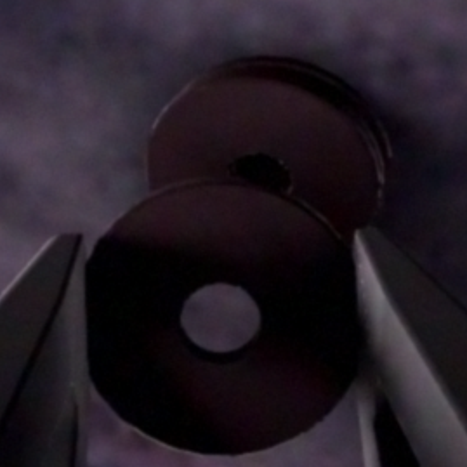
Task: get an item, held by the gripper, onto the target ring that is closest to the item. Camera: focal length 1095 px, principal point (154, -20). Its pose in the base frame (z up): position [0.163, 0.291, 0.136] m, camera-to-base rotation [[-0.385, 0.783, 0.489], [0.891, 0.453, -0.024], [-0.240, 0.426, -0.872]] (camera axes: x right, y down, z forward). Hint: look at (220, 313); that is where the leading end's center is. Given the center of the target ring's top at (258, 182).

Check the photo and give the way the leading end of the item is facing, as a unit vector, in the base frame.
[0.36, -0.05, -0.93]
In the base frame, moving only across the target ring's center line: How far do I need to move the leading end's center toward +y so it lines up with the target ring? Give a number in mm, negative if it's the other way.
+1
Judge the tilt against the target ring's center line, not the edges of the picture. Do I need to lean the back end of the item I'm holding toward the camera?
No.
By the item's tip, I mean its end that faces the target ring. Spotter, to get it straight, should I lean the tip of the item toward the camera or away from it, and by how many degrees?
Toward the camera, 20°
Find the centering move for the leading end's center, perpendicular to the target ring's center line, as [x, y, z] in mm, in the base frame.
[2.3, 0.8, 0.0]
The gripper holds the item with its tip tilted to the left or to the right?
The tip is tilted to the left.
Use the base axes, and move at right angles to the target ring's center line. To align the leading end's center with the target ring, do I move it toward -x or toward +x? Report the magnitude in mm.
+x, 2 mm
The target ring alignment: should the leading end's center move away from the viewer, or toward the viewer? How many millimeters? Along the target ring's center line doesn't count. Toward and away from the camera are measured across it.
Away, 2 mm
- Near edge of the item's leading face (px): (249, 177)
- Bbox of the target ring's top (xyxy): [144, 79, 379, 276]
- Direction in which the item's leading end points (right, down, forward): [0.04, -0.14, 0.99]
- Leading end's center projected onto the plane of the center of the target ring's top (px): (260, 166)
